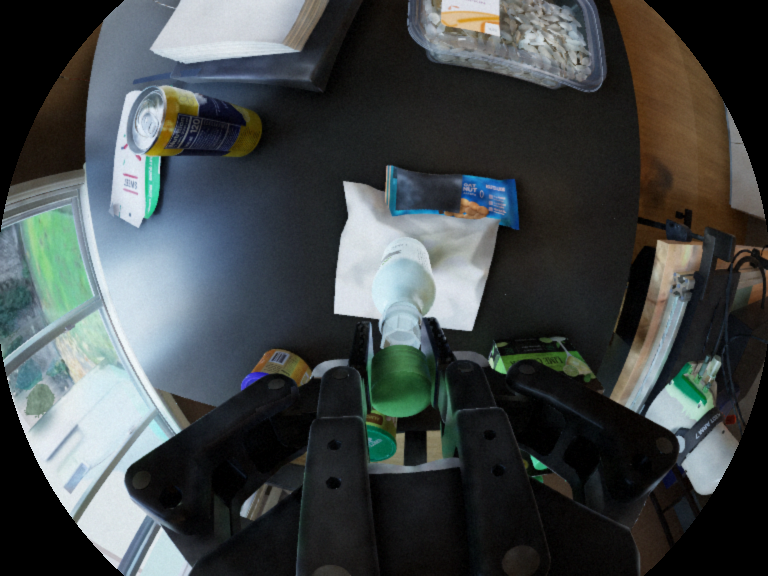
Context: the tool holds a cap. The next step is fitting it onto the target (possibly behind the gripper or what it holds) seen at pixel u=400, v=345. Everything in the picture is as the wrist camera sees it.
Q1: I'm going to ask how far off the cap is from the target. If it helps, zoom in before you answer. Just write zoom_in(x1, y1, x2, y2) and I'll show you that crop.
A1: zoom_in(360, 290, 480, 410)
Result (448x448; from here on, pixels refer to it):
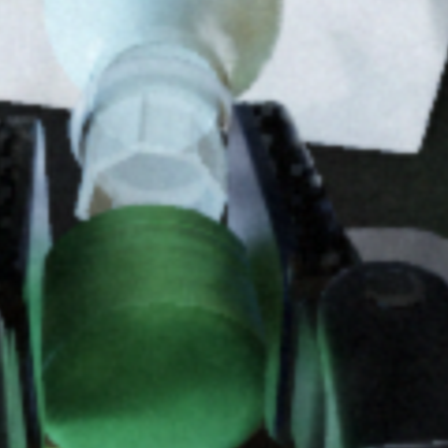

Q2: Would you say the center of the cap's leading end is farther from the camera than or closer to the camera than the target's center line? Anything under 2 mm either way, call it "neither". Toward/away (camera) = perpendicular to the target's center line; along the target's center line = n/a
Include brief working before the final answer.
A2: Leading end at [146, 295], target at [150, 206]
Gap along the axis ≈ 23.8 mm
Pushed straight on, it lands at [154, 182]
Its miss has a component of 24.2 px closer to the camera
Scale that way ≈ 6.07 px/mm
Offset = 24.2 / 6.07 = 4.0 mm
Answer: Closer

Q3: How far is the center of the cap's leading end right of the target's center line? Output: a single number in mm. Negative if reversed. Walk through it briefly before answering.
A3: Leading end at [146, 295], target at [150, 206]
Gap along the axis ≈ 23.8 mm
Pushed straight on, it lands at [154, 182]
Its miss has a component of 2.1 px right
Scale that way ≈ 7.38 px/mm
Offset = 2.1 / 7.38 = 0.3 mm
Answer: 0.3

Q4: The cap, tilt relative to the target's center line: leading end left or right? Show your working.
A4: Leading end at [146, 295]
10 mm back along its center line: [151, 353]
If it were straight, that would be at [142, 354]
The difference has a component of 9.0 px right
At about 9.41 px/mm, that's 9.0 / 9.41 = 1.0 mm
Its rear end leans asin(1.0 / 10) = 6° that way, so its leading end points left
Answer: Left

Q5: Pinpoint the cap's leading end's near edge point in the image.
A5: [153, 202]
